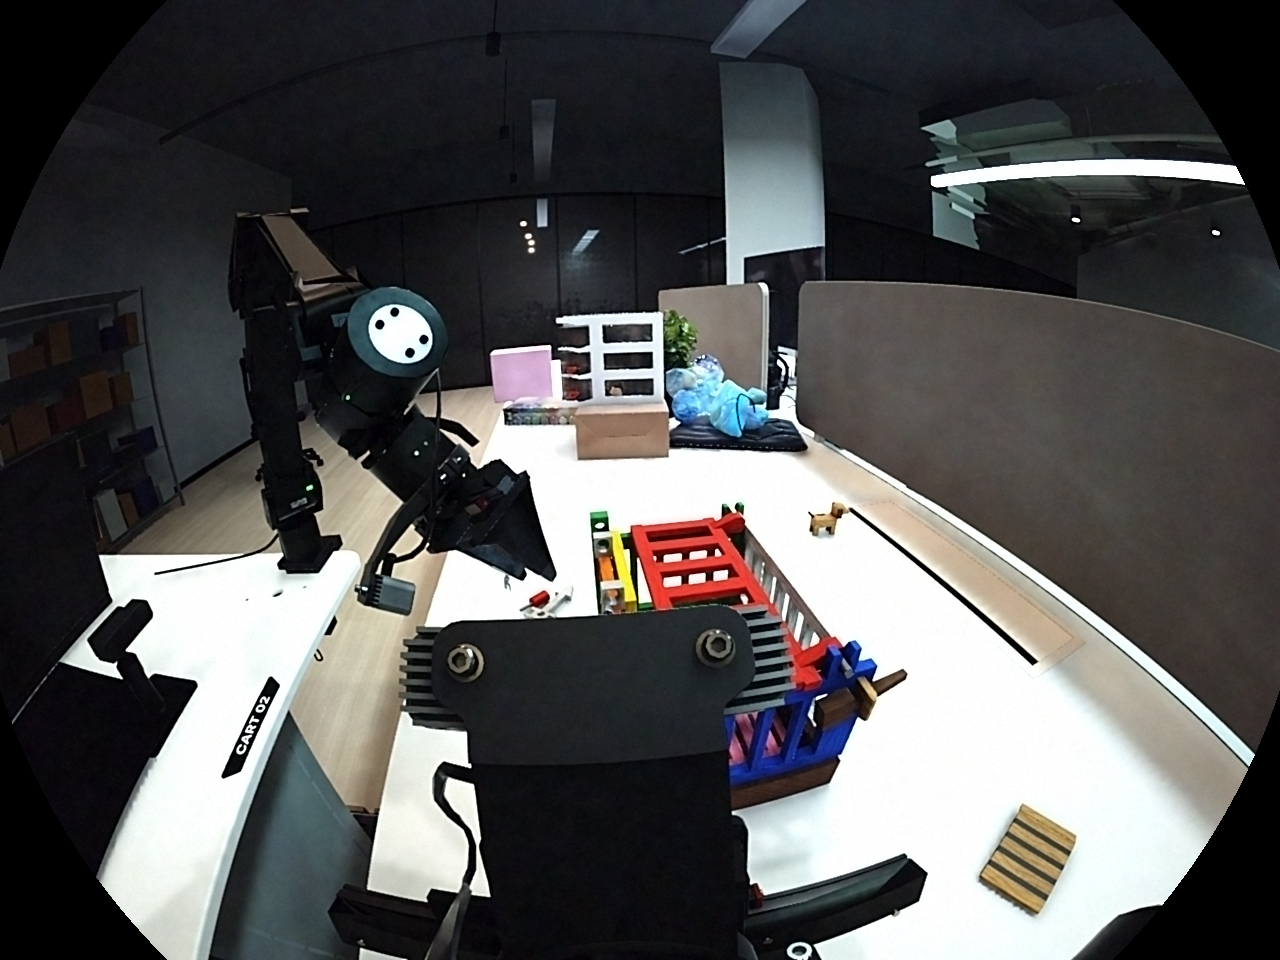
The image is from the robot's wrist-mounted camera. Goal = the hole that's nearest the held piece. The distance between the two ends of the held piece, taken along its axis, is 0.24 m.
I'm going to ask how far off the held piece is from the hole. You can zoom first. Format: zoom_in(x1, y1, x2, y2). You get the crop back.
zoom_in(550, 560, 650, 660)
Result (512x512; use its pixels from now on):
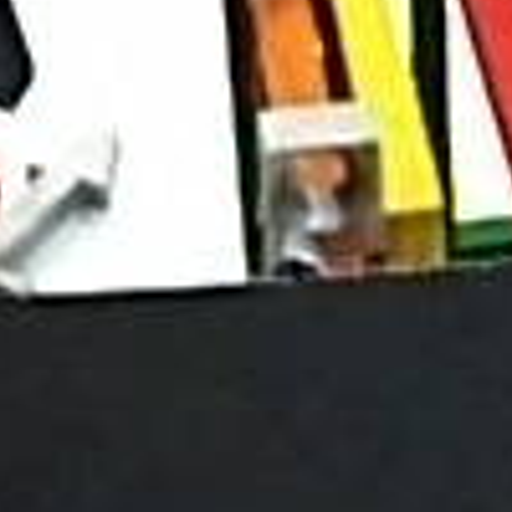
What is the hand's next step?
Tilt the held piece's tail end 5° right and 5° closer to the camera, pivoting on its leading end. Shift the held piece 4.5 mm right and 4.1 mm closer to the camera. Then guide it straight in.
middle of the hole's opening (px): [324, 191]
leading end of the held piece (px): [295, 243]
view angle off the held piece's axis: 43°
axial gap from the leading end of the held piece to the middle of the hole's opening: 3.7 mm
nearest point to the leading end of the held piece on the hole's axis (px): [328, 209]
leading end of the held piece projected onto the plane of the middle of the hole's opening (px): [292, 224]
